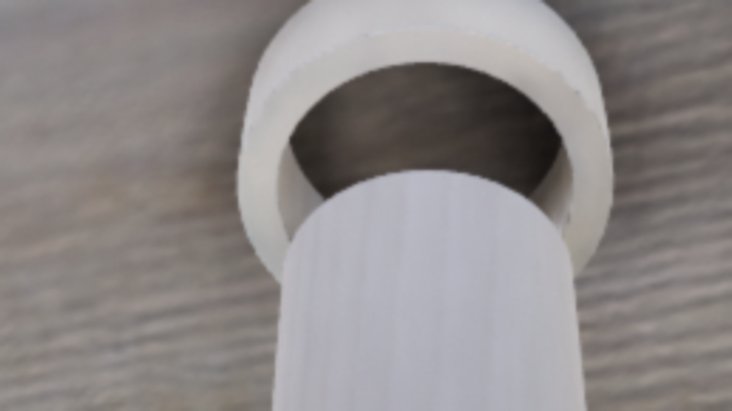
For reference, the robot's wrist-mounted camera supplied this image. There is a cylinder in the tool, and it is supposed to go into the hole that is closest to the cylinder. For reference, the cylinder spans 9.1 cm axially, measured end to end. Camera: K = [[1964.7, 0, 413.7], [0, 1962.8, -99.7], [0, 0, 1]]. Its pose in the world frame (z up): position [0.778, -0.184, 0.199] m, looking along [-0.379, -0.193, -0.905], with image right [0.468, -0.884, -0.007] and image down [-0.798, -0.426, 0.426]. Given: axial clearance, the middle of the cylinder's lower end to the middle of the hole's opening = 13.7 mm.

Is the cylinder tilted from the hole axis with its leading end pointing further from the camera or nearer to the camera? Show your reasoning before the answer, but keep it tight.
If it were straight, the cylinder would be seen about 36° from end-on
It's seen about 43° from end-on
Its rear end leans 43 - 36 = 7° further from the camera, so its leading end points nearer to the camera
Answer: Nearer

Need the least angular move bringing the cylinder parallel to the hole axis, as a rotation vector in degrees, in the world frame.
[-4, 6, 0]

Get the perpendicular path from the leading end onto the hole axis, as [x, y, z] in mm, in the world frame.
[1.8, 1.3, 0.0]

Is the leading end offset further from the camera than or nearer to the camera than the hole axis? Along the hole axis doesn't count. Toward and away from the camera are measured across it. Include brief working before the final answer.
Leading end at [427, 280], hole at [425, 190]
Gap along the axis ≈ 13.7 mm
Pushed straight in, it lands at [427, 207]
Its miss has a component of 16.5 px further from the camera
Scale that way ≈ 7.56 px/mm
Offset = 16.5 / 7.56 = 2.2 mm
Answer: Further

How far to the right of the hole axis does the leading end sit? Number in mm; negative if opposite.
0.3

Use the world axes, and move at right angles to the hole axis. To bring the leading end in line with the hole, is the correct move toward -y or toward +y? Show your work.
Move to the right ≈ -0.3 mm, along [0.47, -0.88, 0.00]
Move further from the camera ≈ -2.2 mm, along [-0.88, -0.47, 0.00]
y: -0.3 × -0.88 + -2.2 × -0.47 = 1.3 mm
Answer: +y

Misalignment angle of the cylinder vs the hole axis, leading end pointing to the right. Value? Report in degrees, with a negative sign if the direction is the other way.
0

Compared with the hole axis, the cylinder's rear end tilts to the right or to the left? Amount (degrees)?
0 degrees
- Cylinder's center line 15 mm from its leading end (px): [428, 387]
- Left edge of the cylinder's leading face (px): [283, 280]
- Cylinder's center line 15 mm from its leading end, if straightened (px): [427, 372]
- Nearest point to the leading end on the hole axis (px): [424, 263]
